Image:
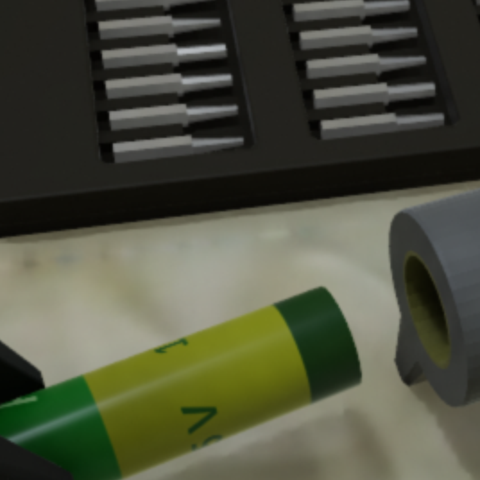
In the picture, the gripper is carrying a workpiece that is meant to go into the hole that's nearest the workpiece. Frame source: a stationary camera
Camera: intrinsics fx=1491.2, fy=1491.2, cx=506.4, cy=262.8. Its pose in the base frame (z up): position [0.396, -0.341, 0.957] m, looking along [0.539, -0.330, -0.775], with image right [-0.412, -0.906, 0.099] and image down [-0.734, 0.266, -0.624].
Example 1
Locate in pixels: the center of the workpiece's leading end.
[341, 335]
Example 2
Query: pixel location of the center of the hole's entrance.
[426, 310]
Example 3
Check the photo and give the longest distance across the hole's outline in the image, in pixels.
113 px
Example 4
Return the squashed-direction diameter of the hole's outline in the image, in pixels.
31 px
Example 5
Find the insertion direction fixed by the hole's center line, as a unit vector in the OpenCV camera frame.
[0.91, -0.27, 0.33]
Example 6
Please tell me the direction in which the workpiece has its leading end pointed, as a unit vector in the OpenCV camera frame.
[0.88, -0.34, 0.34]
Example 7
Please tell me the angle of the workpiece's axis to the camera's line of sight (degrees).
77 degrees
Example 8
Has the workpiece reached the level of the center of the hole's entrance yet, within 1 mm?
no
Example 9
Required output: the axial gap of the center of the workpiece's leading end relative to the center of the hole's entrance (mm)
11 mm
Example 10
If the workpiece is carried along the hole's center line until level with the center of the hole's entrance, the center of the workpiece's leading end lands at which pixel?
[421, 311]
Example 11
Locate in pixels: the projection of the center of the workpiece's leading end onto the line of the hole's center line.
[345, 334]
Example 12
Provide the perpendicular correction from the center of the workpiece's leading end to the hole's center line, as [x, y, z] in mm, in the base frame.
[-1.3, 0.0, 1.9]
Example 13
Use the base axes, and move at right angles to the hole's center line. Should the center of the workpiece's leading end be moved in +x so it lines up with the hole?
no
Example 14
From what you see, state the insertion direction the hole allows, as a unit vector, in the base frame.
[0.00, -1.00, 0.00]
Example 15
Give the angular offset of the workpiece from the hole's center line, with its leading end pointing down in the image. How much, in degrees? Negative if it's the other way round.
-4
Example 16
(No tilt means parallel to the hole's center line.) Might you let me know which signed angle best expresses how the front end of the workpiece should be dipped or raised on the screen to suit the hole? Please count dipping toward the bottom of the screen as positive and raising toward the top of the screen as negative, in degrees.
+4°
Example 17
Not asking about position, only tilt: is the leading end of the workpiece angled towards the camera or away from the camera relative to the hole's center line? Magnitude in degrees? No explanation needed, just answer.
0 degrees
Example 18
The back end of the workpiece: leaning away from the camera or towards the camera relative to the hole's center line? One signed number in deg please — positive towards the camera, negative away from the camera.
0
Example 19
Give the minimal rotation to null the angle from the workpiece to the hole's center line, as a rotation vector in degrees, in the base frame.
[2, 0, -4]
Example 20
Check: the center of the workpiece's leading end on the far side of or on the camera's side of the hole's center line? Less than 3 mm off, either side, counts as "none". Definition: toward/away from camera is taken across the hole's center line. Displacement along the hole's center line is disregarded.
none
